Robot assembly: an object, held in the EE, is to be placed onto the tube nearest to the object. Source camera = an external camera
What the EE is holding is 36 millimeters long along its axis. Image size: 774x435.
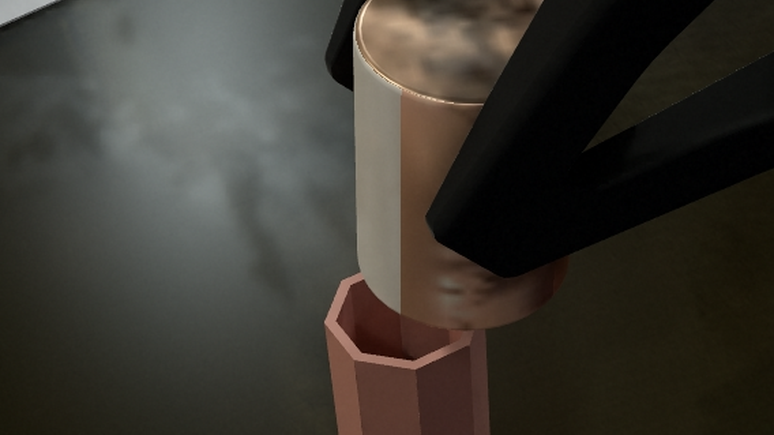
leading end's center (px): [462, 256]
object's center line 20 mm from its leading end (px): [467, 134]
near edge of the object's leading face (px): [469, 333]
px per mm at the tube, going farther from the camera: 5.4
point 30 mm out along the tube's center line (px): [388, 133]
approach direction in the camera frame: [0.12, 0.72, 0.68]
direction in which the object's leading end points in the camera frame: [0.06, 0.70, 0.71]
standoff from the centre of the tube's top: 13 mm
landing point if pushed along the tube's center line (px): [466, 329]

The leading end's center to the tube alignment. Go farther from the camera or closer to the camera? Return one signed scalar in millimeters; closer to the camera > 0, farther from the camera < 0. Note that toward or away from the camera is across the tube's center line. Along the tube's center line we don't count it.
-4

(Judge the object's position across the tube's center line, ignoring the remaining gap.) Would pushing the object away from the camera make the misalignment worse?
No

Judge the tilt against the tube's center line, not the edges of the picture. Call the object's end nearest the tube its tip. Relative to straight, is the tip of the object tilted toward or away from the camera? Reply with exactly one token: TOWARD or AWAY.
AWAY

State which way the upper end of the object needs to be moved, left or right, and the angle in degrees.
Left, 4 degrees

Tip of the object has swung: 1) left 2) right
1
